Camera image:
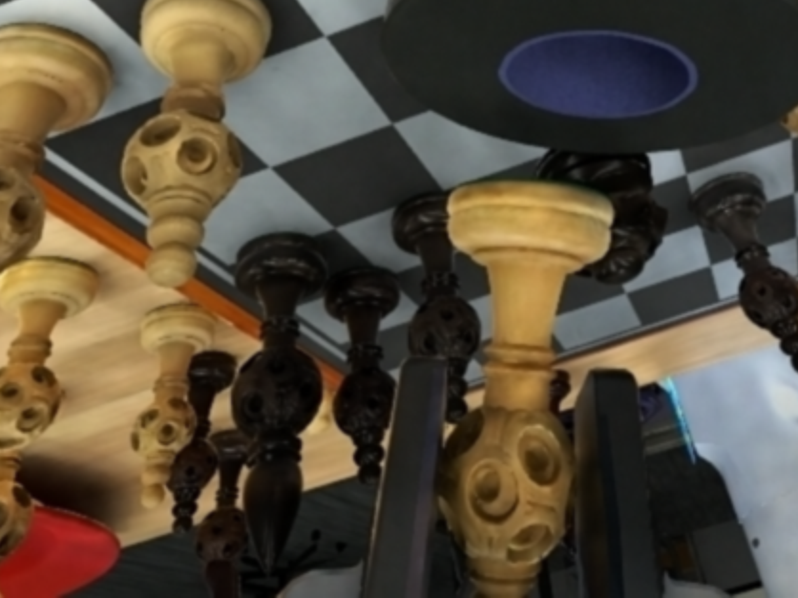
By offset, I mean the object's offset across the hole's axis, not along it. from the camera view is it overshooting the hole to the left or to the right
to the left
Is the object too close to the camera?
No.
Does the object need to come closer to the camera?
Yes.
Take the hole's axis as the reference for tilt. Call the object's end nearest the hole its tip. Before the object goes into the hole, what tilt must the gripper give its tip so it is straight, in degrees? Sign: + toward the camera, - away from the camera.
-3°
